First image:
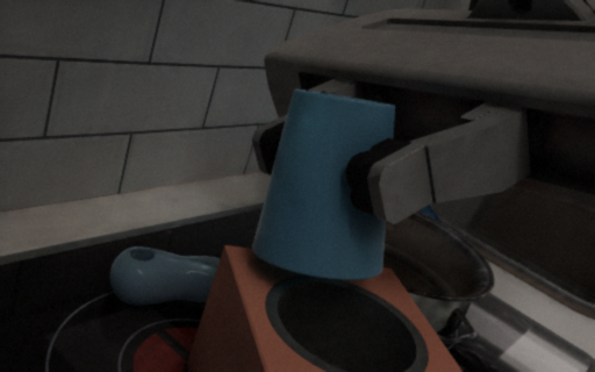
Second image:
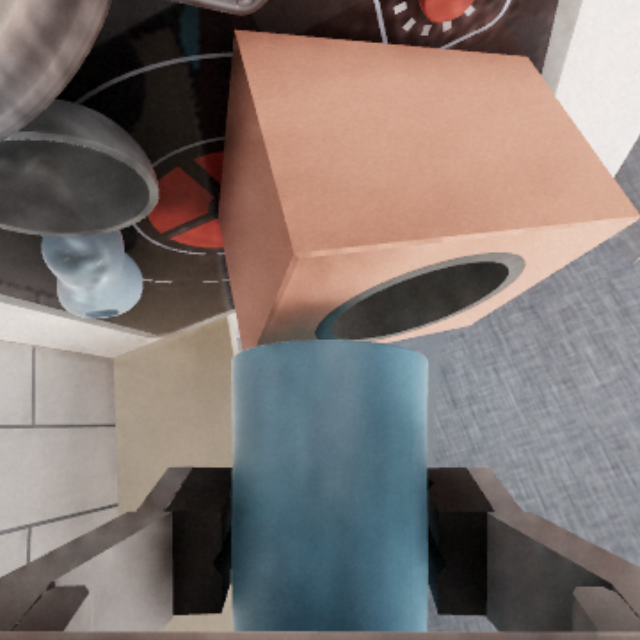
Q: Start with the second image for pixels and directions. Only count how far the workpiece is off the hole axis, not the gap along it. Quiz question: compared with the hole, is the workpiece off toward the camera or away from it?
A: Toward it
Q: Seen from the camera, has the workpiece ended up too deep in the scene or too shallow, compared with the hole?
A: Too shallow
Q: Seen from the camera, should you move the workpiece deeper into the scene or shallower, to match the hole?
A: Deeper
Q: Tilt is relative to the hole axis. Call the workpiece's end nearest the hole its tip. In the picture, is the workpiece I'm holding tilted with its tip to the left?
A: No
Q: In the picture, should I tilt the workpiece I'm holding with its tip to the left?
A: Yes
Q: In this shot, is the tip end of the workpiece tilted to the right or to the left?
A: It's tilted to the right.
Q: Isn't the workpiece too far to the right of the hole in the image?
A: No
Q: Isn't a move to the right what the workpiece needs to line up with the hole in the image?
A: Yes
